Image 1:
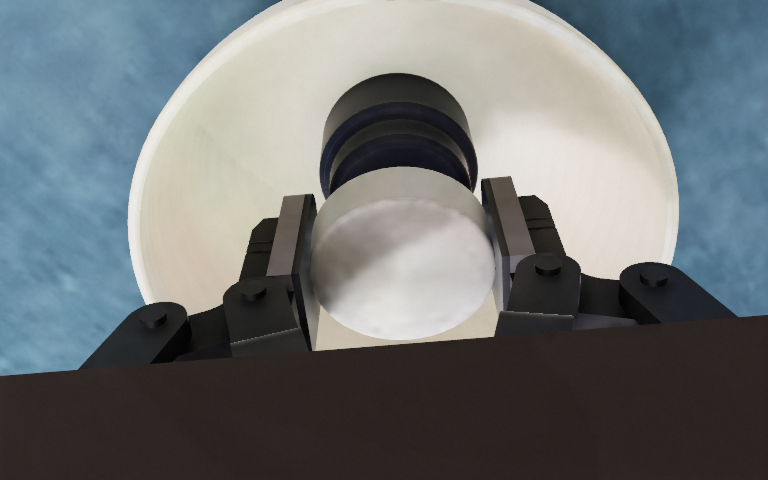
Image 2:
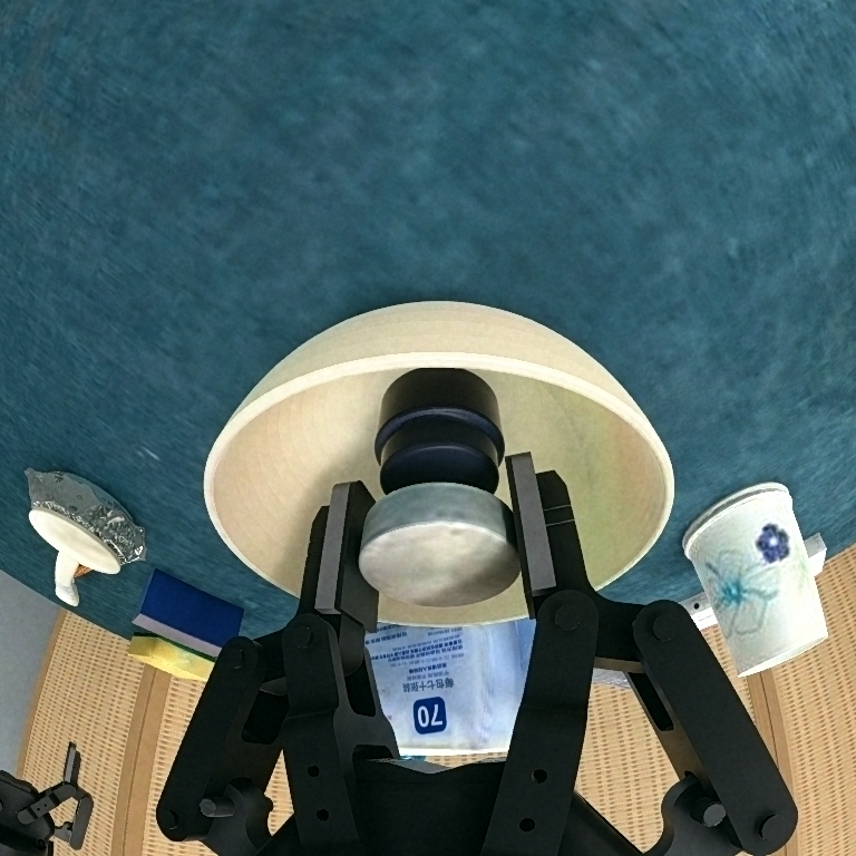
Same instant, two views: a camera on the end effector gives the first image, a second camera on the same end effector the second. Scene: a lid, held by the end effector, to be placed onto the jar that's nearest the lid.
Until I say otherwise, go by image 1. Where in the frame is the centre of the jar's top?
(400, 202)

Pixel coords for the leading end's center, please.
(400, 239)

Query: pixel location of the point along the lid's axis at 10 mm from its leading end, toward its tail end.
(402, 268)

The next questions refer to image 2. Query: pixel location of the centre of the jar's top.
(439, 487)

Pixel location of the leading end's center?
(440, 532)

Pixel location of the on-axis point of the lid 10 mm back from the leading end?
(440, 564)

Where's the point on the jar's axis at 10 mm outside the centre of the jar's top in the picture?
(438, 516)

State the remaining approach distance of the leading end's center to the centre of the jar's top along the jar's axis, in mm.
15 mm

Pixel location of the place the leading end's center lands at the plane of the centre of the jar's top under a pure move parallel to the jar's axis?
(441, 486)

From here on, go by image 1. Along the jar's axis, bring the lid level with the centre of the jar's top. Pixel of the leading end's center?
(398, 203)

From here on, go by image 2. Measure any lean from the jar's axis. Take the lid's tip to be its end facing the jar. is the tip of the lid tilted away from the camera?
yes

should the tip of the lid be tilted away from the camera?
no

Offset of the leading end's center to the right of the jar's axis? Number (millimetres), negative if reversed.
1
